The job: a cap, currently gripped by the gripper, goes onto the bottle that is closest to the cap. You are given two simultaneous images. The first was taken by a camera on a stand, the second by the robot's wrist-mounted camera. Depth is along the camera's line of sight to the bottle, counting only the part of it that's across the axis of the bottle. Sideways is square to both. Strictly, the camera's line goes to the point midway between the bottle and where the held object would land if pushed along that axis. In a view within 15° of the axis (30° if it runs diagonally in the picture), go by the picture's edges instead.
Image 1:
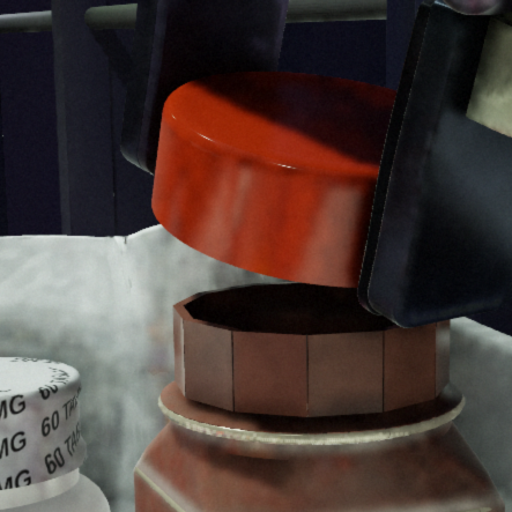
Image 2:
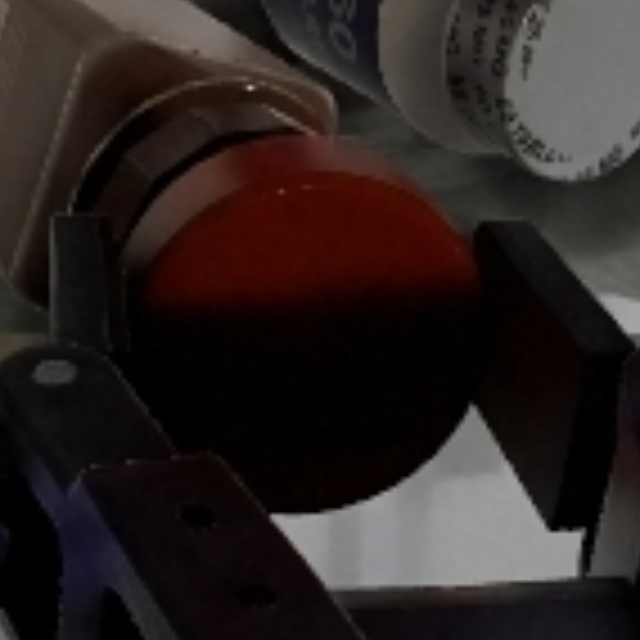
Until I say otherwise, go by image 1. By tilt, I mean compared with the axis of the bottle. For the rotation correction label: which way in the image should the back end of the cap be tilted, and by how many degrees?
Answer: Left, 8°
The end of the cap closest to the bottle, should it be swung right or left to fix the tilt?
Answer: It should be swung right.
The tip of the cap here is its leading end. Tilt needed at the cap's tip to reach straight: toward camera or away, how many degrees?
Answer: Toward, 15°
